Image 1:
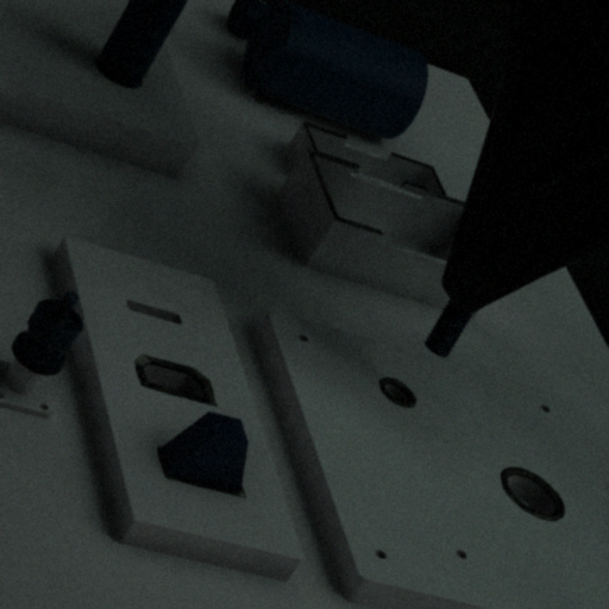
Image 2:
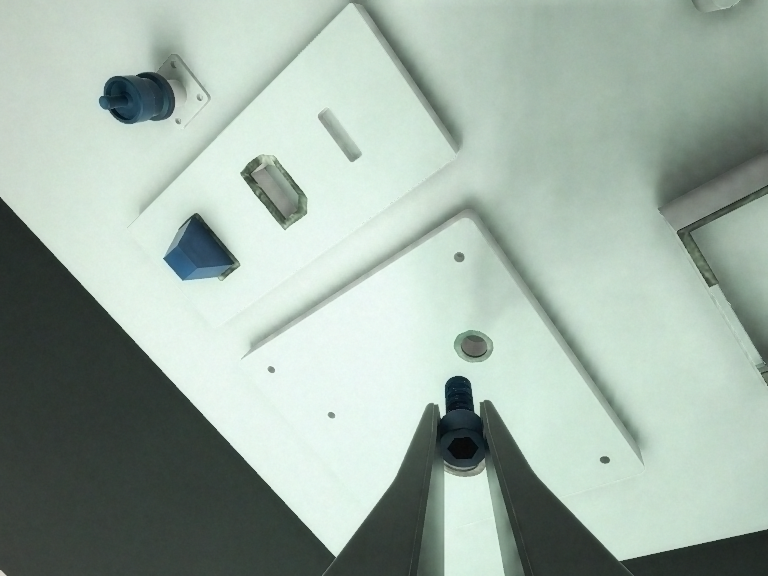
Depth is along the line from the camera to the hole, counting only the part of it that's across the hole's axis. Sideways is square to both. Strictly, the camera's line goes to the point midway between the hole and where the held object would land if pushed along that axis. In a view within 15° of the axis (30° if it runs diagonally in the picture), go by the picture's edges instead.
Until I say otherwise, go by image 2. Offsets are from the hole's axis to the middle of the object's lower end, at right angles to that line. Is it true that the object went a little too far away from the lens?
Yes

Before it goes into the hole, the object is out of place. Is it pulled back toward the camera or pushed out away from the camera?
Pushed out

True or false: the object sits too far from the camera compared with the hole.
True

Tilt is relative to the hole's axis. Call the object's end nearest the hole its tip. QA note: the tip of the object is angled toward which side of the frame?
Left

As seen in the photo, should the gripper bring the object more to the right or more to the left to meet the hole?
It should bring it more to the right.

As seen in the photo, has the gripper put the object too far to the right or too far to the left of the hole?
It has put it too far to the left.

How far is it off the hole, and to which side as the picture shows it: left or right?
3 mm to the left

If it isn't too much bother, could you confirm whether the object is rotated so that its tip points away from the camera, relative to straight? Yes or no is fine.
Yes

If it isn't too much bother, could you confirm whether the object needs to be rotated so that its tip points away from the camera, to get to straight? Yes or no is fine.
No
